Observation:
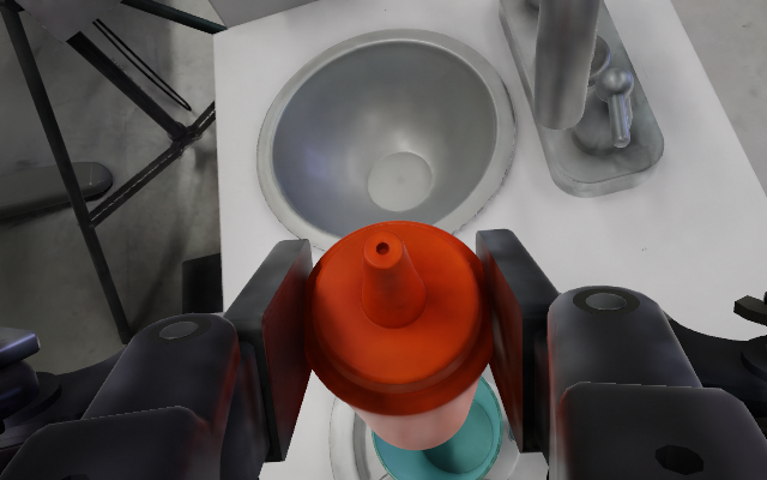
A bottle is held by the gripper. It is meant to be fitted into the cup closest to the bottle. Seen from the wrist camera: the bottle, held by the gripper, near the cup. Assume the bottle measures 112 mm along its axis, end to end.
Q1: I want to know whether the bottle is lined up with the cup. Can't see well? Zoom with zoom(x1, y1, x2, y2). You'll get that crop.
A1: zoom(130, 20, 590, 480)
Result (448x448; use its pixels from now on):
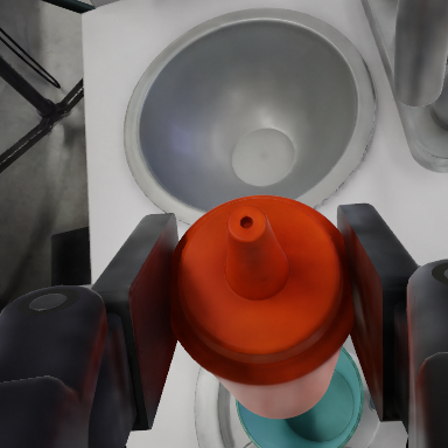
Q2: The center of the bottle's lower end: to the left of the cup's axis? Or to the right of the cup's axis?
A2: left
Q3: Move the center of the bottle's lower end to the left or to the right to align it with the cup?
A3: right
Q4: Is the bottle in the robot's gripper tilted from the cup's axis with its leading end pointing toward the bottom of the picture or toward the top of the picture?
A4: down
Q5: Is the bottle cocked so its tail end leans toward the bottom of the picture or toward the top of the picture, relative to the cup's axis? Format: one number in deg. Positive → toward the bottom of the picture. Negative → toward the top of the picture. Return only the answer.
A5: -1.9
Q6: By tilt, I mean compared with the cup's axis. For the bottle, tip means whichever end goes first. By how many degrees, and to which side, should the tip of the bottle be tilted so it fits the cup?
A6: 8.0° to the right
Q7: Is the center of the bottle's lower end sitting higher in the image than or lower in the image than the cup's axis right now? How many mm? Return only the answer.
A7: higher, 7.2 mm
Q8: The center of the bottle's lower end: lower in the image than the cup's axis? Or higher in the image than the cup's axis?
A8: higher
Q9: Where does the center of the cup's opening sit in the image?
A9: [297, 393]
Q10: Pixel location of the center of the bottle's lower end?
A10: [277, 361]
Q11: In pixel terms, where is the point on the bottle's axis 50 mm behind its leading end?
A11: [270, 326]
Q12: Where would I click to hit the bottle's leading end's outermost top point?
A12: [276, 307]
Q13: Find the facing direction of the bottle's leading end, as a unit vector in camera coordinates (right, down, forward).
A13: [0.09, 0.41, 0.91]
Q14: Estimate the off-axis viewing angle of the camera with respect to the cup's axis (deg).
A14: 8.9°
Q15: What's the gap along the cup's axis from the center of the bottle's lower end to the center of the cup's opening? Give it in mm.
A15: Unclear when looking along the axis: about 28 to 51 mm. A look from the side would settle it.
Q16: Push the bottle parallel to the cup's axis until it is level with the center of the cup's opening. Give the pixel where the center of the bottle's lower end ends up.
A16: [294, 373]
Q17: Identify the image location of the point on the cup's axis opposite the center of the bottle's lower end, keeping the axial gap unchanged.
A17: [281, 384]
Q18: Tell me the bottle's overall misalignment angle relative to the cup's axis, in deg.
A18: 8.2°
